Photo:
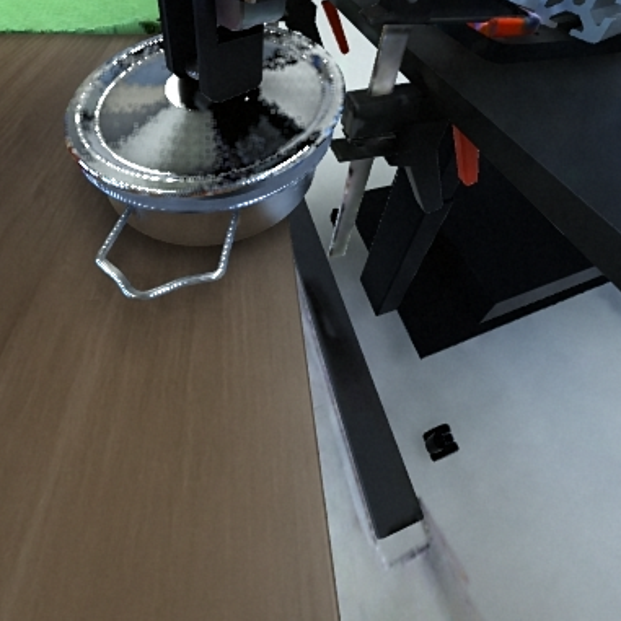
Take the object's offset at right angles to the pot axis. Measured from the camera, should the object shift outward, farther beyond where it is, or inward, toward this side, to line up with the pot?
Outward
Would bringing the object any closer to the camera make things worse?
Yes
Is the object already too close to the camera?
Yes
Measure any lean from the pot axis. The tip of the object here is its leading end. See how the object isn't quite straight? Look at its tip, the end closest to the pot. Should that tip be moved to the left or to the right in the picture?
Left
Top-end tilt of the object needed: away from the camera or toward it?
The top end needs tilting 3° away from the camera.
